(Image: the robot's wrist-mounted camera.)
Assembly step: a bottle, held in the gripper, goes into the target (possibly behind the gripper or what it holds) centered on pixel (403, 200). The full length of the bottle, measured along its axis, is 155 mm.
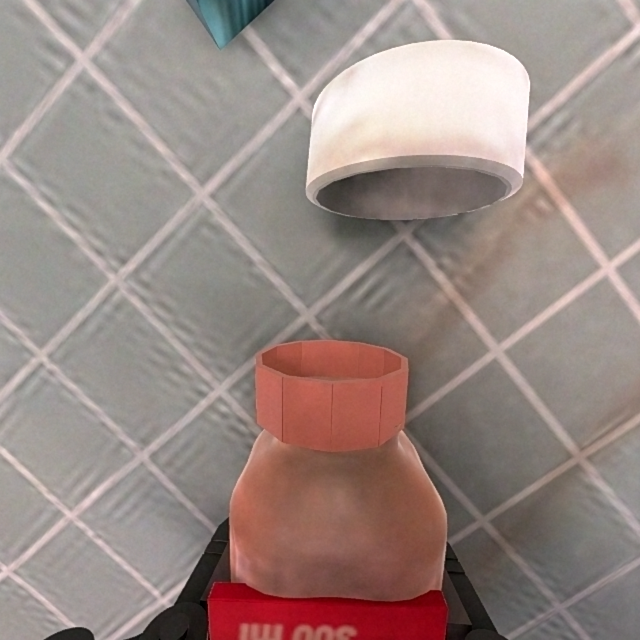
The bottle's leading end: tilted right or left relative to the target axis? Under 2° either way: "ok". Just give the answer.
ok
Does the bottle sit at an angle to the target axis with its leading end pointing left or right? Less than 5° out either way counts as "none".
none
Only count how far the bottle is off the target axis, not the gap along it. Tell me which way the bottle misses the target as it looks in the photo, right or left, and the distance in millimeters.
Left, 14.1 millimeters
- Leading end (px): [331, 355]
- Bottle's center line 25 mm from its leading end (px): [327, 450]
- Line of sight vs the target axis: 75°
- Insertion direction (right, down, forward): [0.03, -0.99, -0.16]
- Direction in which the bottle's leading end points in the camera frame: [0.03, -0.99, -0.15]
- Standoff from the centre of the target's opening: 35.3 mm
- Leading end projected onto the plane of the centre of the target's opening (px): [337, 199]
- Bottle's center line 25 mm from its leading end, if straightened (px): [327, 450]
